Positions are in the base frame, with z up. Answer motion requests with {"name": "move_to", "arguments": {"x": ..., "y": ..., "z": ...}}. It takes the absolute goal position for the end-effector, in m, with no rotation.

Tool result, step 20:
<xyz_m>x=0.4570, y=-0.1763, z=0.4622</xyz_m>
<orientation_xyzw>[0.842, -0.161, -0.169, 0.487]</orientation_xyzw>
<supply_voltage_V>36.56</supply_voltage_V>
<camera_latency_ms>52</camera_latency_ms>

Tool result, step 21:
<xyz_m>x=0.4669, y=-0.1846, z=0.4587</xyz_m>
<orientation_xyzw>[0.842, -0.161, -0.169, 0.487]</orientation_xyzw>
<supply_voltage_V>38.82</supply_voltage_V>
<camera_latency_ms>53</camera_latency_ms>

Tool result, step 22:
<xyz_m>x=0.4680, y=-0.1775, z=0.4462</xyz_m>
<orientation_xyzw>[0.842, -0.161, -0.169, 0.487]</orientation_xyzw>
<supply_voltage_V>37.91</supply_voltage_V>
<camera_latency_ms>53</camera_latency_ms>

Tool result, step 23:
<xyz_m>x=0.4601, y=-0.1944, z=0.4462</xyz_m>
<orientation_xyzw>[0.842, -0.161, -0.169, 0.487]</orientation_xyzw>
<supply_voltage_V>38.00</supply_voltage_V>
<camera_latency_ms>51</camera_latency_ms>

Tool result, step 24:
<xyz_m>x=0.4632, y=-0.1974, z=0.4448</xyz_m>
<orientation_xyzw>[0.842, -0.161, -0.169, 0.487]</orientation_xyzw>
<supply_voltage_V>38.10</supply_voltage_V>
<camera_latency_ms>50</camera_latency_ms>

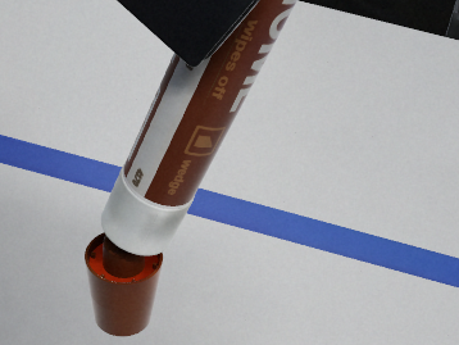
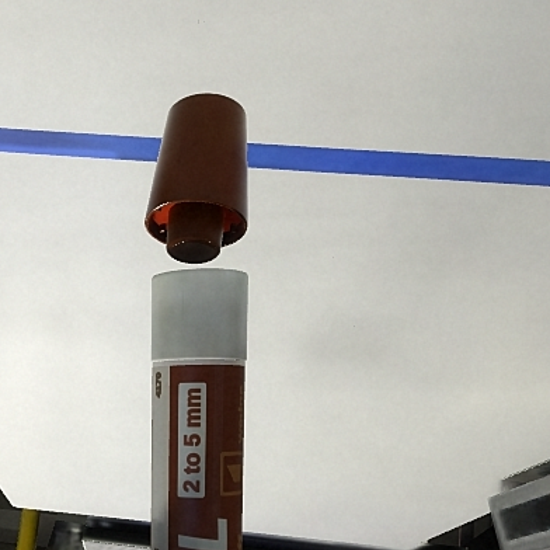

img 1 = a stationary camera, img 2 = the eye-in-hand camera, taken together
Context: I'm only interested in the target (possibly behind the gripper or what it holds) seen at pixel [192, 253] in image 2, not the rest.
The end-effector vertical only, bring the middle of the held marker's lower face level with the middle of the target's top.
{"name": "move_to", "arguments": {"x": 0.4632, "y": -0.1974, "z": 0.4416}}
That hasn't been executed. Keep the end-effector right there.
{"name": "move_to", "arguments": {"x": 0.4632, "y": -0.1974, "z": 0.4448}}
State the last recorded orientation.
[0.842, -0.161, -0.169, 0.487]
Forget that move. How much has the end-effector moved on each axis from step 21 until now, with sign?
x=-0.0037, y=-0.0128, z=-0.0139
